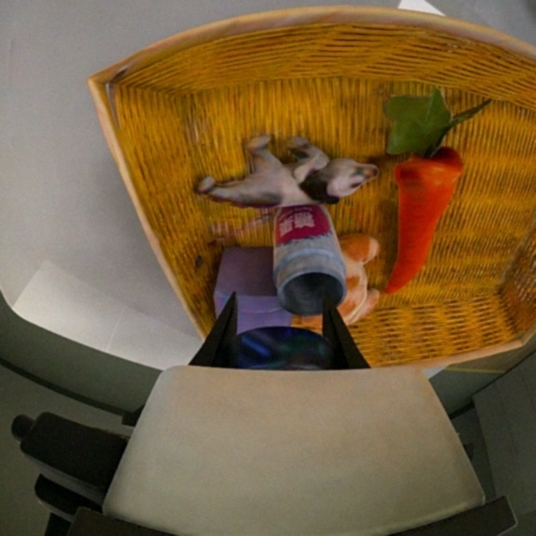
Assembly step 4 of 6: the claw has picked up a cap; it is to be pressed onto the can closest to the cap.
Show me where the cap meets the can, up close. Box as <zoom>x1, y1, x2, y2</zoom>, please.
<zoom>110, 160, 360, 410</zoom>
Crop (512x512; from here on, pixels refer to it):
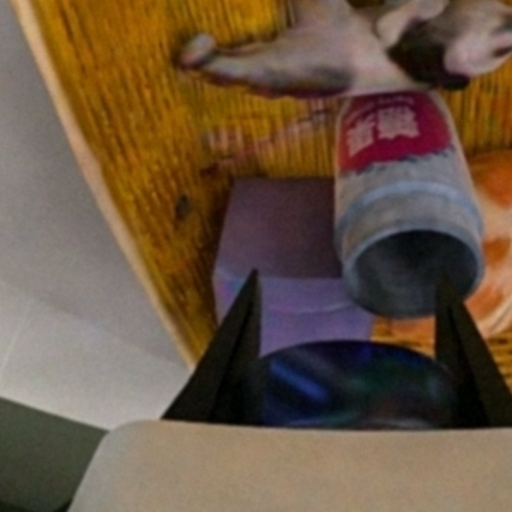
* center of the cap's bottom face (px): (347, 393)
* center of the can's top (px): (414, 276)
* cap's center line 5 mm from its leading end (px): (347, 413)
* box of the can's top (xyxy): [342, 223, 485, 320]
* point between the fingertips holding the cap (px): (348, 282)
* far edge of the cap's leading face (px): (355, 433)
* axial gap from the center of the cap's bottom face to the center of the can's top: 39 mm
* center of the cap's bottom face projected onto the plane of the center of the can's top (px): (346, 269)

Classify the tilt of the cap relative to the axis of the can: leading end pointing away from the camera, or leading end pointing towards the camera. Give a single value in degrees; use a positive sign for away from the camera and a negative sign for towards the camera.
-4.2

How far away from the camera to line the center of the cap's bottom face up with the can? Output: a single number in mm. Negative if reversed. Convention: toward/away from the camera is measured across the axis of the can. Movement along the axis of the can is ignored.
+5

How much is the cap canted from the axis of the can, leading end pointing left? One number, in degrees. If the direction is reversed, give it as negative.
-1.5

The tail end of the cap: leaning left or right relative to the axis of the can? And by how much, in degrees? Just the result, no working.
1.5 degrees left
